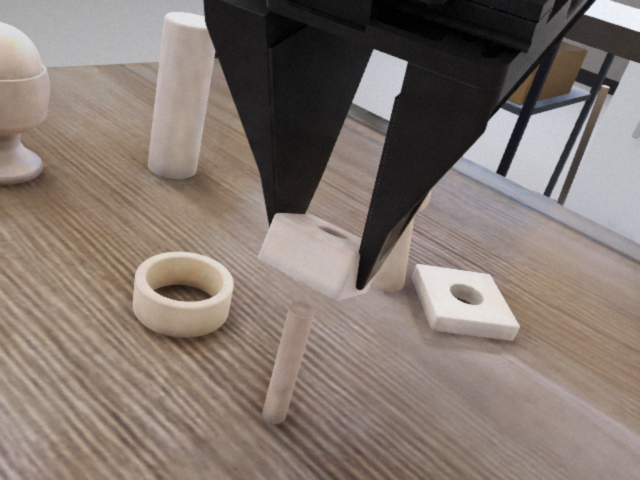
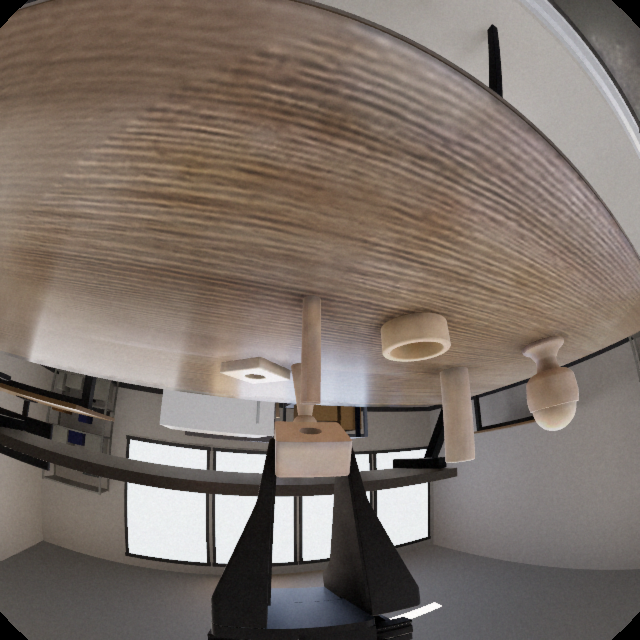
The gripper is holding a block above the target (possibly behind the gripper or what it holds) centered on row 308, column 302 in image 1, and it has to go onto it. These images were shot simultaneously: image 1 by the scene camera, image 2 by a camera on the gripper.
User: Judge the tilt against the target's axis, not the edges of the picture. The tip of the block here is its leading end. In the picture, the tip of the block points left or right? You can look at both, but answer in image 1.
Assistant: left
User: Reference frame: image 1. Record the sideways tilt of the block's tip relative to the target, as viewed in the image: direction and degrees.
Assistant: Left, 8°
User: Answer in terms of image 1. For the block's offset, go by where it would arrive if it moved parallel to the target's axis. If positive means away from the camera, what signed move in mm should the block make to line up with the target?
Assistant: -3 mm
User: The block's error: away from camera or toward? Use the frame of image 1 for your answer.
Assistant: Away from the camera.
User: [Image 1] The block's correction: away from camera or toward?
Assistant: Toward the camera.
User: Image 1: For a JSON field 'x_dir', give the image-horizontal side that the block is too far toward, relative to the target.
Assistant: right
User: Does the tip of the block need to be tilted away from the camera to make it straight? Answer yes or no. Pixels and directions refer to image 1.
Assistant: yes
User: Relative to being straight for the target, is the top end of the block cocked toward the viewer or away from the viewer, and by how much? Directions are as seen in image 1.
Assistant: Away from the viewer, 19°
